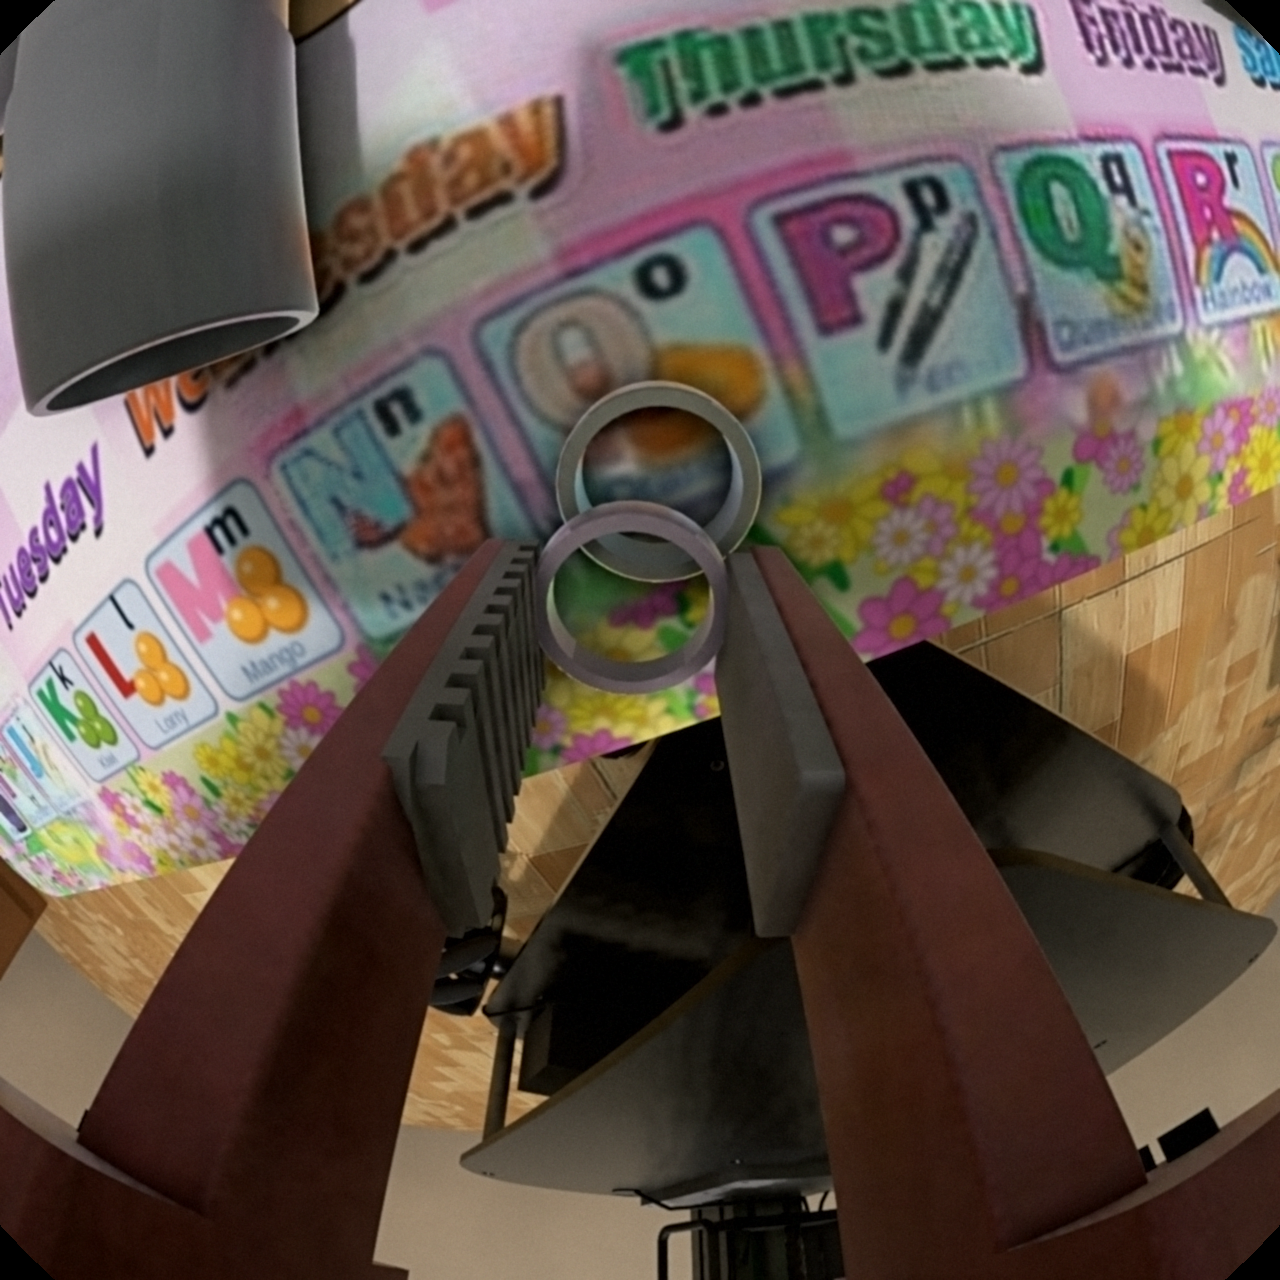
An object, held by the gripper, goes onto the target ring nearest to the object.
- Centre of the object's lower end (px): (631, 594)
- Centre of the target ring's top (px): (659, 488)
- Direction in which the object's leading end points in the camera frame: [0.01, -0.48, 0.88]
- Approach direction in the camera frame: [0.00, -0.49, 0.87]
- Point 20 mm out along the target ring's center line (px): (665, 546)
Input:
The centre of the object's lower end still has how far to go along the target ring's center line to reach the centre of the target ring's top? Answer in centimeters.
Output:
Unclear from nearly end-on: roughly 0.00 to 0.80 cm. A side view would help.
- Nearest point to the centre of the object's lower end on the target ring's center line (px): (659, 492)
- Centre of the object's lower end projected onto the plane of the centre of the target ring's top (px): (631, 588)
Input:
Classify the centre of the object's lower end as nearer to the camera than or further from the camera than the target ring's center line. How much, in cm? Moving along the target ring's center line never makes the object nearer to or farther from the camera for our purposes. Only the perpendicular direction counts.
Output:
1.29 cm further
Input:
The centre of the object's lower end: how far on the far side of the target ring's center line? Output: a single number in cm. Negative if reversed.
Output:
1.29
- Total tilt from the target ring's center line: 0.6°
